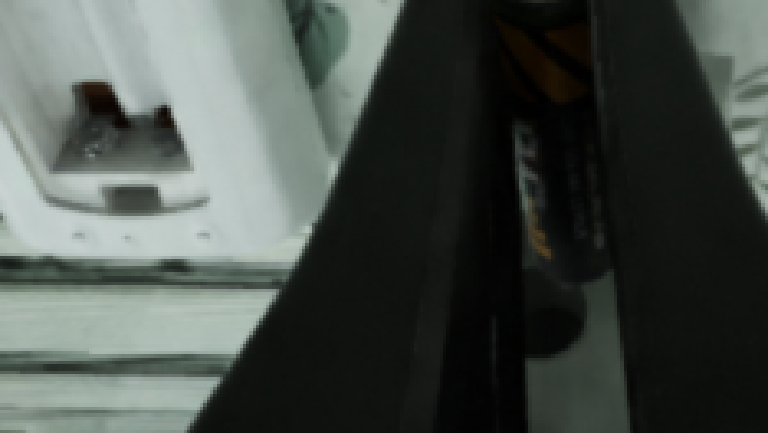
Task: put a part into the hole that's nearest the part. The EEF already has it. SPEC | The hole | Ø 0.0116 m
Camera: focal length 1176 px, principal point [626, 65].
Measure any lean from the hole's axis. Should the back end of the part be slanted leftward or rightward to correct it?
It should be slanted leftward.
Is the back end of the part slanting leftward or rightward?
It slants rightward.
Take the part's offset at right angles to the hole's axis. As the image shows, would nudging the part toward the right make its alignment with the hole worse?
Yes
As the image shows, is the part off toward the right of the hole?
Yes
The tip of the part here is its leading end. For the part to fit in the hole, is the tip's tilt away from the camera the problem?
No
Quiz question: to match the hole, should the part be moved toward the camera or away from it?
Toward it
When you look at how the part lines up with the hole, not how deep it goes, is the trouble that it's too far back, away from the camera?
Yes
